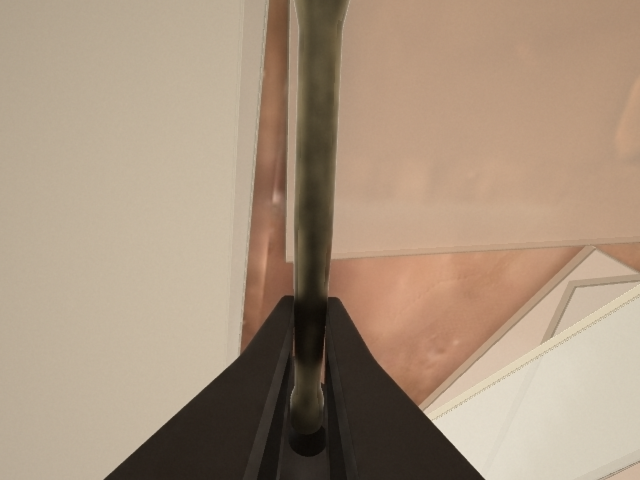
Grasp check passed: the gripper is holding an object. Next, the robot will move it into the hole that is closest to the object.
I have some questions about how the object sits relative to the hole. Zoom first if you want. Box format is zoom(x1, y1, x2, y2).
zoom(210, 300, 390, 480)
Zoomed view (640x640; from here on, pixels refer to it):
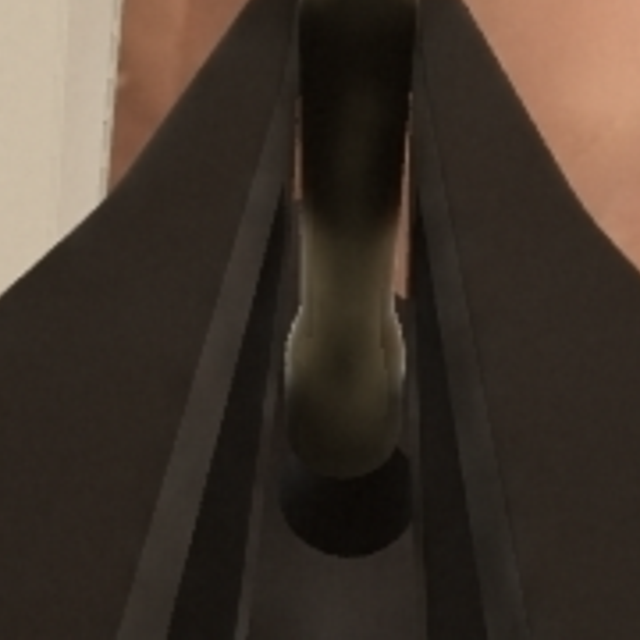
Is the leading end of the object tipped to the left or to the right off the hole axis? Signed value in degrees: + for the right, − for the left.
2
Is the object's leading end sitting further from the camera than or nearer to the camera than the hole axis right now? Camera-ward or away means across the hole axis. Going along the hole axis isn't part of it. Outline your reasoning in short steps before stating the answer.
Leading end at (342, 434), hole at (348, 489)
Gap along the axis ≈ 5.0 mm
Pushed straight in, it lands at (339, 471)
Its miss has a component of 17.0 px further from the camera
Scale that way ≈ 10.46 px/mm
Offset = 17.0 / 10.46 = 1.6 mm
=> Further
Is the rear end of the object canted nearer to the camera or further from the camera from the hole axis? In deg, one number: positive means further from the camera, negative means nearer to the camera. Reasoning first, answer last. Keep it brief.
If it were straight, the object would be seen about 36° from end-on
It's seen about 43° from end-on
Its rear end leans 43 - 36 = 7° further from the camera, so its leading end points nearer to the camera
=> 7
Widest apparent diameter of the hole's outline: 140 px
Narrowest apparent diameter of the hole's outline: 130 px
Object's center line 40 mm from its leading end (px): (356, 39)
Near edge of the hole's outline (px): (342, 557)
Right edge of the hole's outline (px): (418, 495)
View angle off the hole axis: 34 deg
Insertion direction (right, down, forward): [-0.07, 0.88, 0.48]
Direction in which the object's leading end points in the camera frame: [-0.04, 0.93, 0.37]
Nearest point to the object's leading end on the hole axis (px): (351, 452)
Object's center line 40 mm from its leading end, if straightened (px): (371, 79)
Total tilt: 7 deg
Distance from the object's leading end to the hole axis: 1.9 mm
